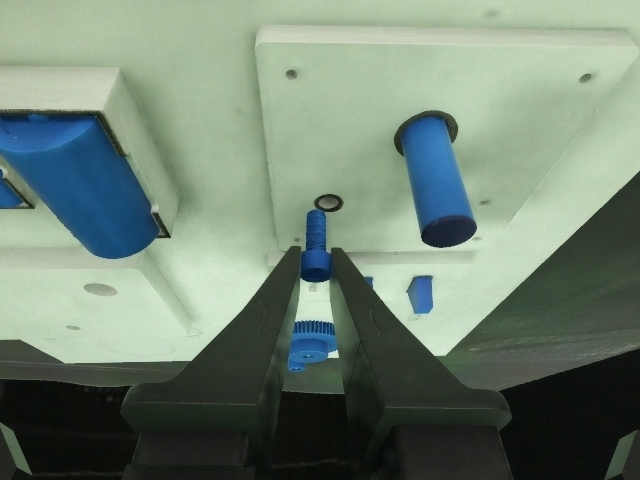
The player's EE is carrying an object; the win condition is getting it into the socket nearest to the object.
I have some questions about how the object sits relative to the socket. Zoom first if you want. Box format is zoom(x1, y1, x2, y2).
zoom(270, 150, 410, 290)
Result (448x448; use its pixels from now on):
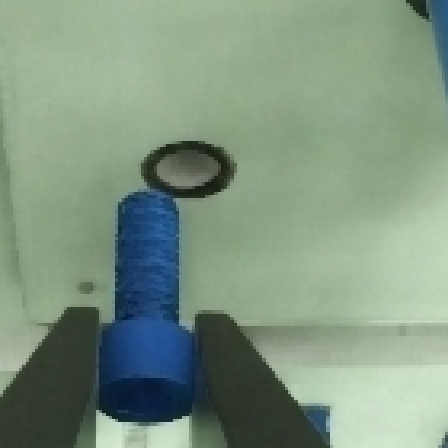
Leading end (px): (148, 209)
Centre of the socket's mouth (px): (187, 171)
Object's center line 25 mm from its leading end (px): (145, 380)
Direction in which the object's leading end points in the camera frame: [0.01, -0.84, 0.55]
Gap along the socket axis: 9.3 mm
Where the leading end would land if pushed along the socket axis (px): (146, 152)

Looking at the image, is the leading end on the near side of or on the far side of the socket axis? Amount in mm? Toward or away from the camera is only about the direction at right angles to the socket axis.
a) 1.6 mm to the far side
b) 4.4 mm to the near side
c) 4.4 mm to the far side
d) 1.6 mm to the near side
b

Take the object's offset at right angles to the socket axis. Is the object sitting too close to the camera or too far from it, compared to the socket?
Too close

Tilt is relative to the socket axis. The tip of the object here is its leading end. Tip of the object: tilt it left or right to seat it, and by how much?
Left by 2.0°

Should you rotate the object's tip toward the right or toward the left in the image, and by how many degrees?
Toward the left, 2.0°

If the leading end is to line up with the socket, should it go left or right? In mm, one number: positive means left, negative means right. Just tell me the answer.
-5.4

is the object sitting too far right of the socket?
no
